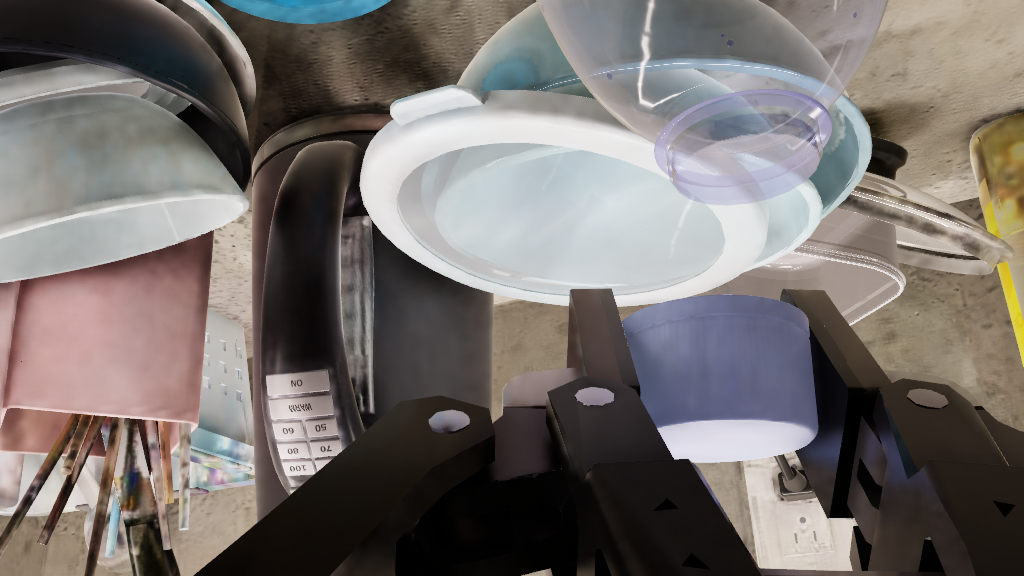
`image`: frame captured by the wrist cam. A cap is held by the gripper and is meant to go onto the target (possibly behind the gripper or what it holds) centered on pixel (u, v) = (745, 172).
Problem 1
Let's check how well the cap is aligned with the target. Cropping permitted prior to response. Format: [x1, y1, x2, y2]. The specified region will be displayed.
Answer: [350, 0, 870, 520]
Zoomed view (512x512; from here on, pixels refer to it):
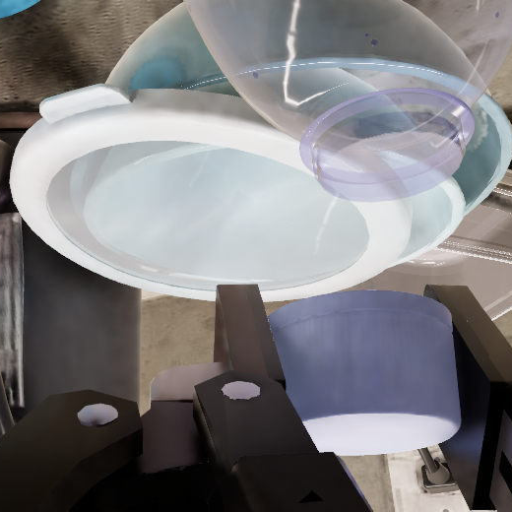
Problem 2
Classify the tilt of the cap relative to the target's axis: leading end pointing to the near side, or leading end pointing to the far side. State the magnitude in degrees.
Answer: 0°
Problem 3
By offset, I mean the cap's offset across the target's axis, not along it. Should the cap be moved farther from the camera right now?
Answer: Yes
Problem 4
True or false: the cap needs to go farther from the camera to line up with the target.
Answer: True
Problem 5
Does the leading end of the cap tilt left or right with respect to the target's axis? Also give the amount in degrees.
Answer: right, 3°
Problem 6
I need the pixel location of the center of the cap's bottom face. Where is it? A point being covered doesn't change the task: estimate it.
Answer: (354, 323)
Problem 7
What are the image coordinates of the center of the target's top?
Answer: (389, 169)
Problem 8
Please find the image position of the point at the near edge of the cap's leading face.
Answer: (346, 290)
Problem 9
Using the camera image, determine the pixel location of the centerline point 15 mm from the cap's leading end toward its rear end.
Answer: (361, 414)
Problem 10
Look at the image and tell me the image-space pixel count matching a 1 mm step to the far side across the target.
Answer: 2.7
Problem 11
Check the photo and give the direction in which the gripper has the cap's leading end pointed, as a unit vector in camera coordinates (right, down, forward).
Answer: [0.00, -0.93, 0.38]
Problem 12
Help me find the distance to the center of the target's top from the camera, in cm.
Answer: 17.7 cm
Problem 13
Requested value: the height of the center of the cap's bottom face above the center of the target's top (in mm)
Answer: 30 mm
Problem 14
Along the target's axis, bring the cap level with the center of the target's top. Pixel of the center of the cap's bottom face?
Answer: (332, 164)
